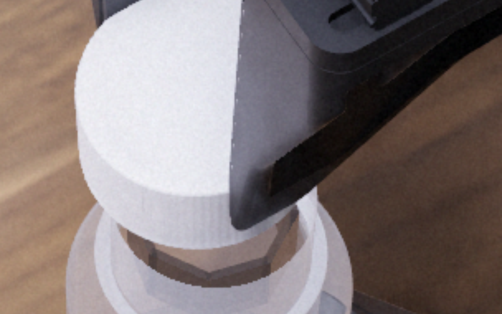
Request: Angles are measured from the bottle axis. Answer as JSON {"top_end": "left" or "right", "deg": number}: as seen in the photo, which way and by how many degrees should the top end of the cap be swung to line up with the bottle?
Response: {"top_end": "right", "deg": 2}

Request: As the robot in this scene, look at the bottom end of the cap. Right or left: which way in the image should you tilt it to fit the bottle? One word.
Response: left

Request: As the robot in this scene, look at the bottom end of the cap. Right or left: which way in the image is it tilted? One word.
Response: right

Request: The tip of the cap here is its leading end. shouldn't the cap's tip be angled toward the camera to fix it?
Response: yes

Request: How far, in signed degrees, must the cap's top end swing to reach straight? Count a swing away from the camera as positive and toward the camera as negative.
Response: +3°

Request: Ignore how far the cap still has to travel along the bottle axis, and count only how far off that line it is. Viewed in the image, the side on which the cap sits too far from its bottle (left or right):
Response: Left

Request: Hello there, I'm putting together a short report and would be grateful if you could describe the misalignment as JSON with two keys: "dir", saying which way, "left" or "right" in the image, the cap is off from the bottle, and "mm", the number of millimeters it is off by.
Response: {"dir": "left", "mm": 2.9}

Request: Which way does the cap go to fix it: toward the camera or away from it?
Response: Toward the camera, 8.8 mm.
